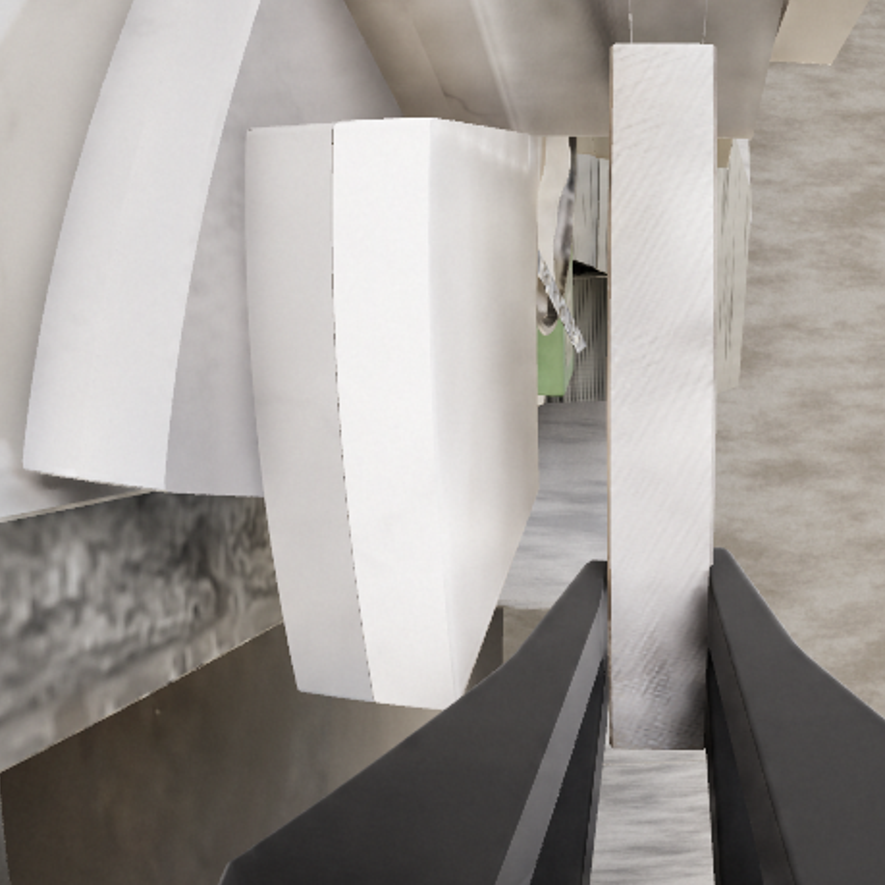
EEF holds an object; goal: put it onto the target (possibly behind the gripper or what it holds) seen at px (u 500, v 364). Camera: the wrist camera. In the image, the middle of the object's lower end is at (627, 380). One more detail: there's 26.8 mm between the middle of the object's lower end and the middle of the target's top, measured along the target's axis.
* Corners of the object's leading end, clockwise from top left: (610, 42), (638, 171), (636, 545), (609, 750)
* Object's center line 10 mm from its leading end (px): (678, 381)
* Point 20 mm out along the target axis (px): (596, 366)
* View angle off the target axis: 78°
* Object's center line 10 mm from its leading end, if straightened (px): (678, 381)
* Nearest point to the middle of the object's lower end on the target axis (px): (629, 366)
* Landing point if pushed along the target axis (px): (491, 377)
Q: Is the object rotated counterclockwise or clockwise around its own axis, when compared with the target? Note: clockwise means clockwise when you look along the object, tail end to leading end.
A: Clockwise
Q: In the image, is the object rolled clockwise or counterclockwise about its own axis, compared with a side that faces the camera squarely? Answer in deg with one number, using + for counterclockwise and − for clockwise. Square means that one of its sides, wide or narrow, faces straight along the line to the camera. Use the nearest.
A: +6
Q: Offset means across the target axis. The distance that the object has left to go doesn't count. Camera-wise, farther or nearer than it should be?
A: Nearer
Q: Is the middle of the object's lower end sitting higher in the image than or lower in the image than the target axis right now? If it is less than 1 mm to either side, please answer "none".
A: Lower
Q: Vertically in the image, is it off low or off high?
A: Low
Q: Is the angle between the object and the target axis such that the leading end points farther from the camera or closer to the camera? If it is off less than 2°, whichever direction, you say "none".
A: none
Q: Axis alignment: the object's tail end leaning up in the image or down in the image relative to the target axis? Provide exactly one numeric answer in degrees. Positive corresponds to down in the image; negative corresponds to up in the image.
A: 0
